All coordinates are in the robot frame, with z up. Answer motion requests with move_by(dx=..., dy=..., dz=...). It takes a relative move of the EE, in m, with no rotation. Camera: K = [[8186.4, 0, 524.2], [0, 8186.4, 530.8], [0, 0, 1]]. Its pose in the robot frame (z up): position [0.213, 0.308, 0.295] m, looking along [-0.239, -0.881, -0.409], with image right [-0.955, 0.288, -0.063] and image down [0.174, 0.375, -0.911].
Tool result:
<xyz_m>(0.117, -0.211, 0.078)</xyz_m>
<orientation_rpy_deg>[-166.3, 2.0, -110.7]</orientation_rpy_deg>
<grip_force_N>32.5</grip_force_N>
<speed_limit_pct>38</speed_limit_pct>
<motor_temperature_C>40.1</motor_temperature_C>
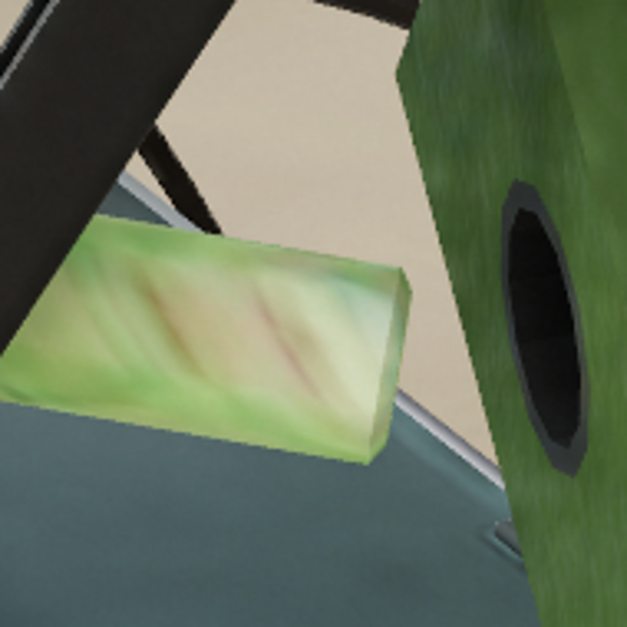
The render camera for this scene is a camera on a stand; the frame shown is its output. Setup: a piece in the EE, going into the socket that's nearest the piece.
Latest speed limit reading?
38%
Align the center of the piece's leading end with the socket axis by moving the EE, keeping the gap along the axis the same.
move_by(dx=0.000, dy=0.004, dz=0.003)
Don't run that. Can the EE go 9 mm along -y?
move_by(dx=0.000, dy=-0.009, dz=0.000)
